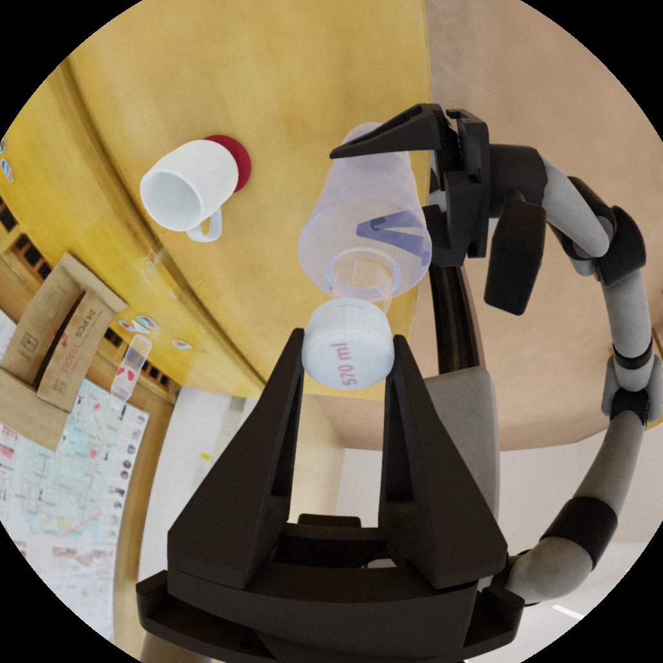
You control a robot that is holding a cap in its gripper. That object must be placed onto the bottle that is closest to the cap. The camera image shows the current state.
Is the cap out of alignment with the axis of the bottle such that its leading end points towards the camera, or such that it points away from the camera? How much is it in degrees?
13° away
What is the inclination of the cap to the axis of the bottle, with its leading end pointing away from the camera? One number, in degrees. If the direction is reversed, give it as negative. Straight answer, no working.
13
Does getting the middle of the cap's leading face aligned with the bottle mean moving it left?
no
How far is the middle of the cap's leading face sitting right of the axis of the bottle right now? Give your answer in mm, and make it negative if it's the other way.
-3.5
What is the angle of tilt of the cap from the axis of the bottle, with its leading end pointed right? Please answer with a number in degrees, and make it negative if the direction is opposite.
-5
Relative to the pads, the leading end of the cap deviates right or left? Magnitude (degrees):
0°
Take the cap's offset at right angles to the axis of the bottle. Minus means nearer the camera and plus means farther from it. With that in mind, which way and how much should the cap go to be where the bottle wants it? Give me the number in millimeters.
+3.2 mm
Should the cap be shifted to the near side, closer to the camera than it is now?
No
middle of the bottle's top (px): (360, 304)
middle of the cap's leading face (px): (348, 329)
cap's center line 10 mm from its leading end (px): (347, 347)
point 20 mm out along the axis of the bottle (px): (355, 342)
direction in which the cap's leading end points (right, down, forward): [0.07, -0.69, 0.72]
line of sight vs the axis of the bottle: 50°
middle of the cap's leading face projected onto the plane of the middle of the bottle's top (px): (352, 298)
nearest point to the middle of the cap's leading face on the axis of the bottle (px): (356, 334)
